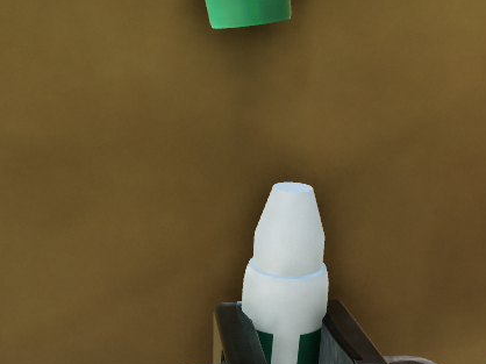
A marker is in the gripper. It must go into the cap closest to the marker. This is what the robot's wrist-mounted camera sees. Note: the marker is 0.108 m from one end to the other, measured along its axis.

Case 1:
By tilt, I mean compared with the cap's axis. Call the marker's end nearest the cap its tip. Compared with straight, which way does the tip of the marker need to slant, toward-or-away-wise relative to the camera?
Toward the camera
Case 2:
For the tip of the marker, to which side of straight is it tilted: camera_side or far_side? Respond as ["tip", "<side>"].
["tip", "far_side"]
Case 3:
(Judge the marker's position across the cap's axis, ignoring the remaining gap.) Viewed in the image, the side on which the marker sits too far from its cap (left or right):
Right
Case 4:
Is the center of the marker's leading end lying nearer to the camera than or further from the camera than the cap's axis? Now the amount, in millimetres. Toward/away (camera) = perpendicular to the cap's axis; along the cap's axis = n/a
Can't tell exactly from this view: probably between 11.0 mm nearer and 3.0 mm further. A closer look or another angle would help.
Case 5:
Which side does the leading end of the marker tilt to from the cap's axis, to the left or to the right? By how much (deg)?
right, 9°
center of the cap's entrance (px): [251, 22]
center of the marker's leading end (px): [293, 187]
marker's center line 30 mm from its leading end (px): [282, 324]
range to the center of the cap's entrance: 15.4 cm
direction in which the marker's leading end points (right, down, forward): [0.01, -0.97, -0.23]
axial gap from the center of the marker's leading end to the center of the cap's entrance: 33.1 mm
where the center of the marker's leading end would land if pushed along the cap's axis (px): [274, 21]
